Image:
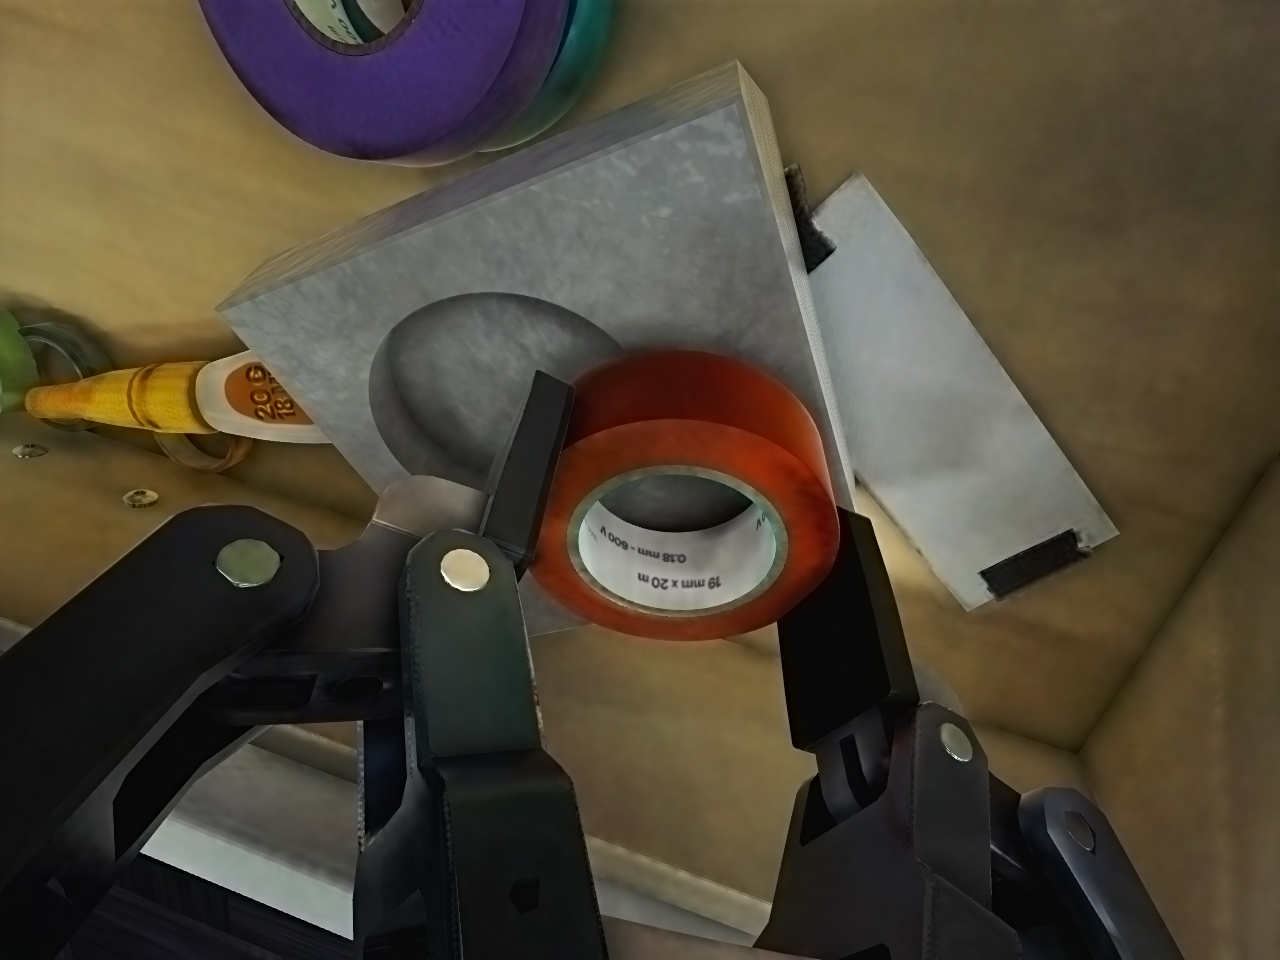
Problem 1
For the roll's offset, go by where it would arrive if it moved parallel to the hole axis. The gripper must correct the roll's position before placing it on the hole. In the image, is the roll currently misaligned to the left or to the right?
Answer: To the right
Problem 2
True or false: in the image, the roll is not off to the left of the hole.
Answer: True
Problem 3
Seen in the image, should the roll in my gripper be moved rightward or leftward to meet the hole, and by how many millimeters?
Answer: Leftward, 30 mm
